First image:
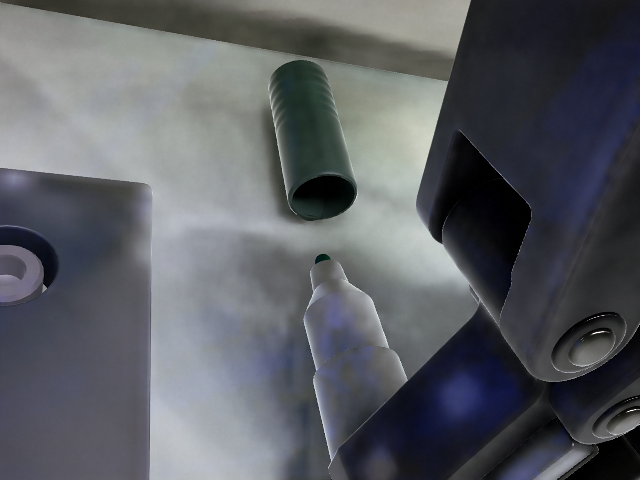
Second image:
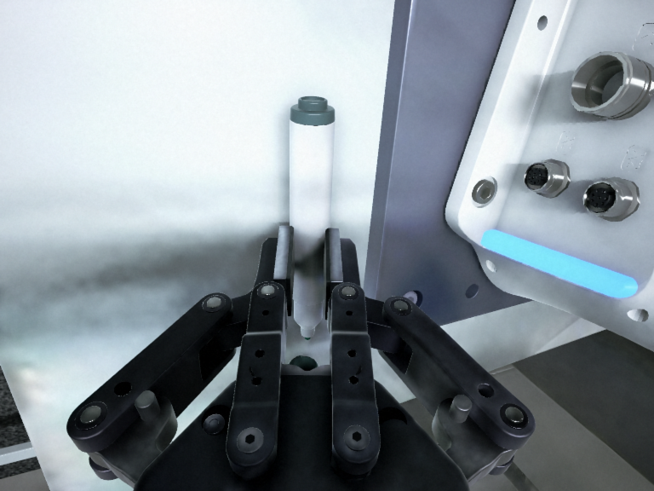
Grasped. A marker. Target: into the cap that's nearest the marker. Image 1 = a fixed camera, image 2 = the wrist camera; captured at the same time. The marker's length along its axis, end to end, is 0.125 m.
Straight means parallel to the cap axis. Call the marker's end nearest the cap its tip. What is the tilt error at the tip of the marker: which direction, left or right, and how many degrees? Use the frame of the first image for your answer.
Left, 4°
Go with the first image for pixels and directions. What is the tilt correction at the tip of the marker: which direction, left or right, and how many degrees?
Right, 4°
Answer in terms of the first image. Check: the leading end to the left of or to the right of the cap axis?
Left
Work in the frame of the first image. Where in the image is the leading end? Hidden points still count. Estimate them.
[321, 256]
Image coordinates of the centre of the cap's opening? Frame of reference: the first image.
[323, 197]
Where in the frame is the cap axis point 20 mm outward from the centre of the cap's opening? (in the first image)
[338, 265]
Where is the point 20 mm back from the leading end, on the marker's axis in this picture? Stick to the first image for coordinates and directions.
[343, 328]
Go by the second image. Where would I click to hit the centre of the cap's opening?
[303, 365]
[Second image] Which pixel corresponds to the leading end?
[307, 338]
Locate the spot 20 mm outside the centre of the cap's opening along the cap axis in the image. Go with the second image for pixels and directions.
[303, 336]
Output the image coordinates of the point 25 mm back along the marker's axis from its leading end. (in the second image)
[308, 302]
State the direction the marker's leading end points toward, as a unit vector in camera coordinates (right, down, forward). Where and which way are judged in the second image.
[-0.04, 0.85, 0.52]
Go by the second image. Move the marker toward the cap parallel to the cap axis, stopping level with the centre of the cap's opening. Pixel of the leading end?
[307, 362]
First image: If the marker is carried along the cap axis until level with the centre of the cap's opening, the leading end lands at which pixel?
[309, 200]
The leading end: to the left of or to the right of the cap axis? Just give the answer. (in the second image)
Right
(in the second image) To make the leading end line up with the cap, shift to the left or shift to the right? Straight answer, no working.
Left
